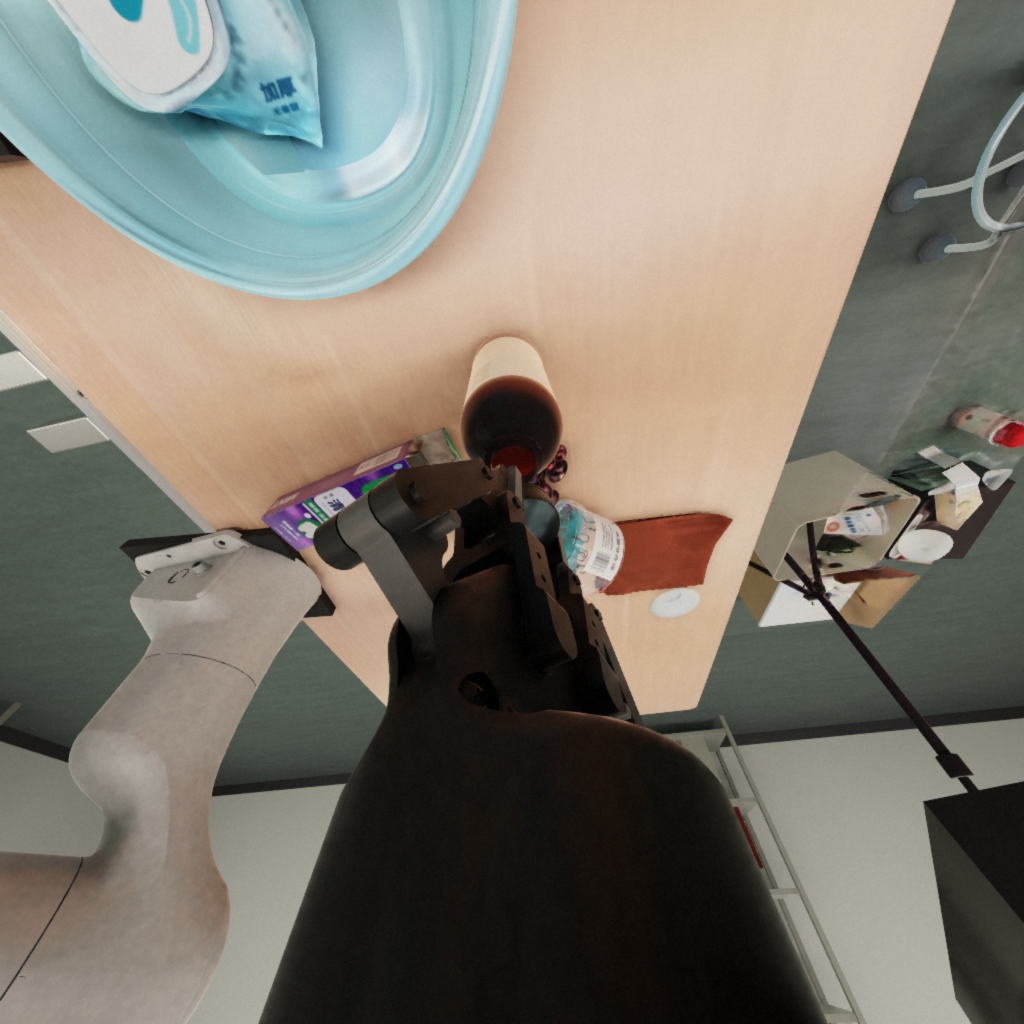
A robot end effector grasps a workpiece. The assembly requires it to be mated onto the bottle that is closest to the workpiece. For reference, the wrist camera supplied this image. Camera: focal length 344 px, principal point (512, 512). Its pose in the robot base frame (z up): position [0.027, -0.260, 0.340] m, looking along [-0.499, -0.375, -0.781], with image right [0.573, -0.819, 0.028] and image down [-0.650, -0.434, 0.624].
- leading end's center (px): (522, 511)
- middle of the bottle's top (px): (513, 460)
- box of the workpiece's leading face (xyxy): [492, 483, 552, 538]
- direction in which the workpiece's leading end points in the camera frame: [-0.13, -0.42, 0.90]
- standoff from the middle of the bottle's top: 30.6 mm
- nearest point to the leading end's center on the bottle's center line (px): (515, 492)
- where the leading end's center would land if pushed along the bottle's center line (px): (520, 478)
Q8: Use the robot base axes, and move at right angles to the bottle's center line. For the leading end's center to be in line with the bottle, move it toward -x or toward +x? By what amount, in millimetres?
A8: 7.5 mm +x
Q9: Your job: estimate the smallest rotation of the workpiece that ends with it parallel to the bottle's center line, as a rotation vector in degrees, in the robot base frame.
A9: [3, -14, 0]
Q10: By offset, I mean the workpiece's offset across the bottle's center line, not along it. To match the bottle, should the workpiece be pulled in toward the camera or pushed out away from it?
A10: Pulled in
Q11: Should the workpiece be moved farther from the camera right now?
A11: No
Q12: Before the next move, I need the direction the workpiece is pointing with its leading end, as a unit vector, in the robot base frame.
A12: [-0.25, -0.05, -0.97]
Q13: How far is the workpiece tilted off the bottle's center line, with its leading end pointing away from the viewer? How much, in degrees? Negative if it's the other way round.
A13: 12.9
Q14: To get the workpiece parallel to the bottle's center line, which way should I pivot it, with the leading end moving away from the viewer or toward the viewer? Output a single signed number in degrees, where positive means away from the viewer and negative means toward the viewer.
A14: -12.9
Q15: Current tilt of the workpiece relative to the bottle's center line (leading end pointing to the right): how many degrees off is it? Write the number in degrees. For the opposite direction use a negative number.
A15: -7.0
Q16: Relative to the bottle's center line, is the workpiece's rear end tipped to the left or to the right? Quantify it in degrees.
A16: 7.0 deg right
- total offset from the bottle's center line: 12.4 mm
